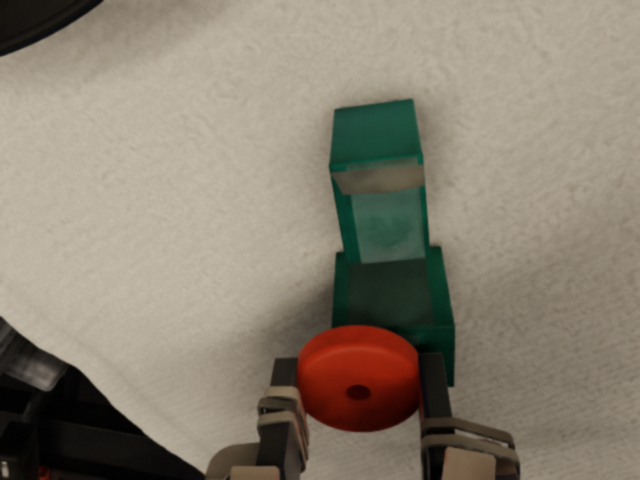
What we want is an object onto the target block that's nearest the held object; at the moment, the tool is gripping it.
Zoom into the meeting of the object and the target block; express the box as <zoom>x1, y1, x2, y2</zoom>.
<zoom>200, 140, 540, 480</zoom>
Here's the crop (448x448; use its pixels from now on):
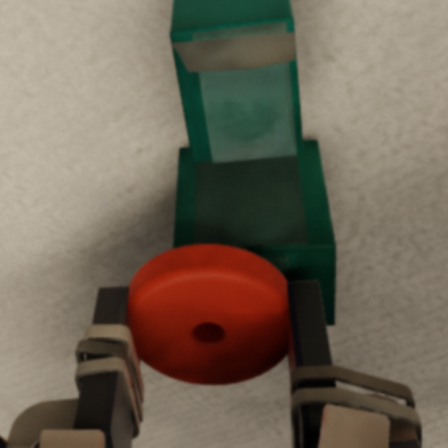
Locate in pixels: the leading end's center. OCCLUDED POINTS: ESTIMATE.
(209, 300)
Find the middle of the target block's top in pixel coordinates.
(255, 294)
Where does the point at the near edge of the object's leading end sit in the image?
(206, 239)
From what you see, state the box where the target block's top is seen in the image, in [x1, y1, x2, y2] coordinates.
[172, 248, 335, 335]
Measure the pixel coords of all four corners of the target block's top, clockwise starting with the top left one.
(172, 255), (335, 248), (333, 330), (184, 335)
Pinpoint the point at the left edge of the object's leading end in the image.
(127, 300)
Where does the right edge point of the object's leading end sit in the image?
(293, 300)
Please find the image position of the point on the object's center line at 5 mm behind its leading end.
(209, 318)
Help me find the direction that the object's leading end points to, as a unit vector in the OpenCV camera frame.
[0.07, -0.58, 0.81]
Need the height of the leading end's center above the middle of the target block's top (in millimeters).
4.5 mm
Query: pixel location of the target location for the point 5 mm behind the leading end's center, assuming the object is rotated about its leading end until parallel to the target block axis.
(209, 318)
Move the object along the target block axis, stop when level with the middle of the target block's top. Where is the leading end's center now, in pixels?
(209, 285)
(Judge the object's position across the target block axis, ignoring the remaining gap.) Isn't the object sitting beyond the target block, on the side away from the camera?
No
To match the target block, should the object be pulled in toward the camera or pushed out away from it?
Pushed out
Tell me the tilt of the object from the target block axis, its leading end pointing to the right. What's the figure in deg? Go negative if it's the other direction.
1
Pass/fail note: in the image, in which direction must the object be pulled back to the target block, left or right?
Right
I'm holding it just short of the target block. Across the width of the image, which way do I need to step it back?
To the right.
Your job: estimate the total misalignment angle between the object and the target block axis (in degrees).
1°
